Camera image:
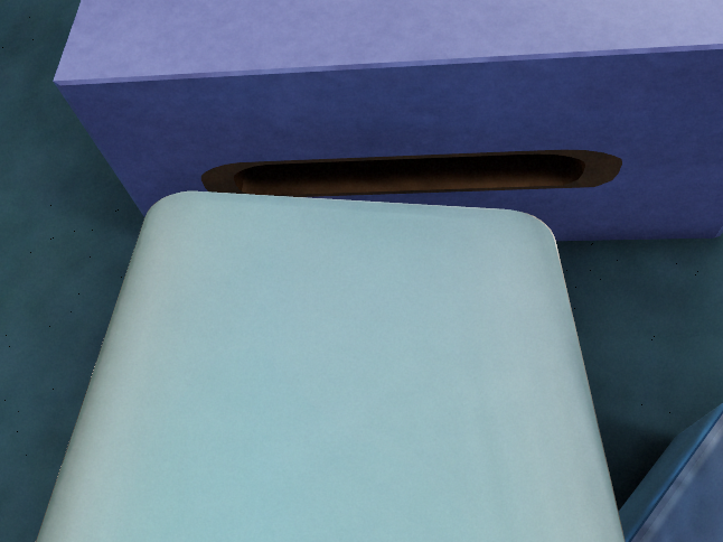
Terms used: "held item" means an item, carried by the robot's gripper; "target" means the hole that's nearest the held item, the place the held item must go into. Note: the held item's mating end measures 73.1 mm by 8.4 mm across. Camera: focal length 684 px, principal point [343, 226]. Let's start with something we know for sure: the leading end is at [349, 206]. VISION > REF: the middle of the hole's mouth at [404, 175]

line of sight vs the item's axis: 45 degrees
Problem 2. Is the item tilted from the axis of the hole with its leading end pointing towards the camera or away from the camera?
away
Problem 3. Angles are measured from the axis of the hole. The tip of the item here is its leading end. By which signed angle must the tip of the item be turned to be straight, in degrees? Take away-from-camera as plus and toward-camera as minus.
-12°
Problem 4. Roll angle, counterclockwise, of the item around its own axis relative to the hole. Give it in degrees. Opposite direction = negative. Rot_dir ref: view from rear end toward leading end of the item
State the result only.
-9
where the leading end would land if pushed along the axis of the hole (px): [353, 123]
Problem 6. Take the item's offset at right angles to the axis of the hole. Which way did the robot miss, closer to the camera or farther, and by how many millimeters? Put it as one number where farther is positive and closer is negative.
-17.4 mm
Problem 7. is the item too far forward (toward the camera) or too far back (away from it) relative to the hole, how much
too far forward, 17.4 mm
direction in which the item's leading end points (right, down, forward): [0.03, -0.73, 0.69]
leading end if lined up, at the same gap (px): [405, 253]
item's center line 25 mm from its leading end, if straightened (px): [345, 333]
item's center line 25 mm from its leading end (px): [346, 317]
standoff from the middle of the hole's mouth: 19.6 mm
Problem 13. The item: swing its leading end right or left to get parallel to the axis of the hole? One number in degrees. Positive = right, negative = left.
1
